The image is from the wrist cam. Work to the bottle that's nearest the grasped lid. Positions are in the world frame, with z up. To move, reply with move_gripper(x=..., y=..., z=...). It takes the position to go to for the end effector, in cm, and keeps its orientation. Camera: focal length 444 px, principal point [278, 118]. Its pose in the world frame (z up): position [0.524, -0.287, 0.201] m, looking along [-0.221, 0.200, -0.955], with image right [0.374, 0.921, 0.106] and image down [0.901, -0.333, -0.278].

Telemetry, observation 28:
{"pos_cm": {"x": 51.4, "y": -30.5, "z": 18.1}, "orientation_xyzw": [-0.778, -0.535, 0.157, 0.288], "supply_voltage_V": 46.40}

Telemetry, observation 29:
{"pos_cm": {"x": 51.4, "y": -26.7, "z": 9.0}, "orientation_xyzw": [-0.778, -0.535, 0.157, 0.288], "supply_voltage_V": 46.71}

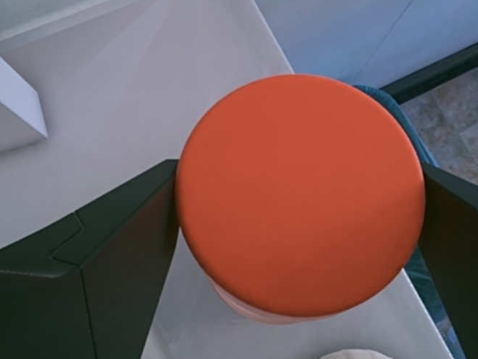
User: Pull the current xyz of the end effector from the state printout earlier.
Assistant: {"x": 51.4, "y": -26.7, "z": 9.0}
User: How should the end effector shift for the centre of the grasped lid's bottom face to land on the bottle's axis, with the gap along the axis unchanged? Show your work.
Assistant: Now at {"x": 51.4, "y": -26.7, "z": 9.0}
Move by {"x": 0.9, "y": -0.4, "z": 0.0}
x: 51.4 + 0.9 = 52.3
y: -26.7 - 0.4 = -27.1
z: 9.0 + 0.0 = 9.0
So: move_gripper(x=52.3, y=-27.1, z=9.0)
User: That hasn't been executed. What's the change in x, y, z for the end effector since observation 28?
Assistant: {"x": 0.0, "y": 3.8, "z": -9.1}
